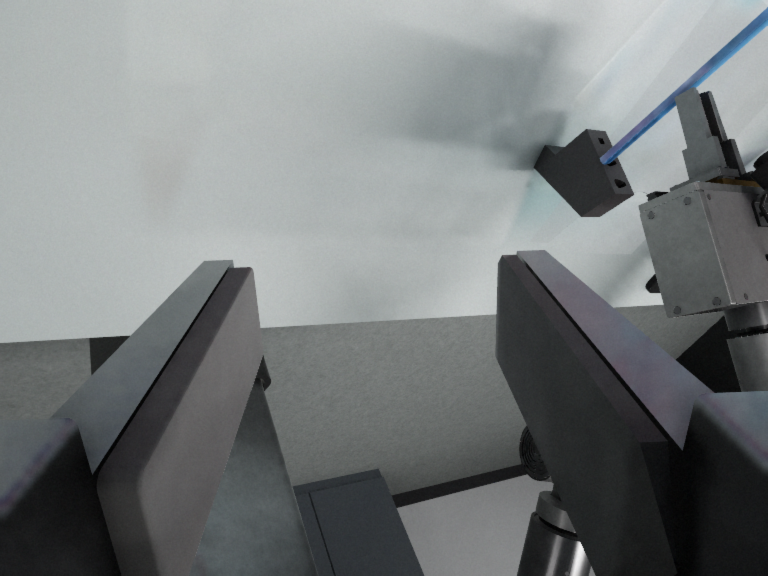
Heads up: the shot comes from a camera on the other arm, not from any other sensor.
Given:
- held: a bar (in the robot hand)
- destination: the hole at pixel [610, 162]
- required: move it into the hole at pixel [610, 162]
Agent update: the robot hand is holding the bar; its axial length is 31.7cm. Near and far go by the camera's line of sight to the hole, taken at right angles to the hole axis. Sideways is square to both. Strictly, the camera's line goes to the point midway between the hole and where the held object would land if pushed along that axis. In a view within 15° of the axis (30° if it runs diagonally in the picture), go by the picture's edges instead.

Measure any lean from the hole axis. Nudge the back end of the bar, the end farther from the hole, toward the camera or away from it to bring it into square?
Toward the camera

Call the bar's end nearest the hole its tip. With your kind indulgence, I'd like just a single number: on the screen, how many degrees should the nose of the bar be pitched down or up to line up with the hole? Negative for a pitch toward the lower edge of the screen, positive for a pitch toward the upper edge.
+5°

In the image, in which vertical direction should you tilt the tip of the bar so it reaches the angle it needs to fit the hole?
Up

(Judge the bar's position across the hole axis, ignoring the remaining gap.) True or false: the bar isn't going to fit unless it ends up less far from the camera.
False

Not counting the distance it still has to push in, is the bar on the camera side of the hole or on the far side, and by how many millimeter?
On the camera side, 11 mm.

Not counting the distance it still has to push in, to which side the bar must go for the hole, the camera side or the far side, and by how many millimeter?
To the far side, 11 mm.
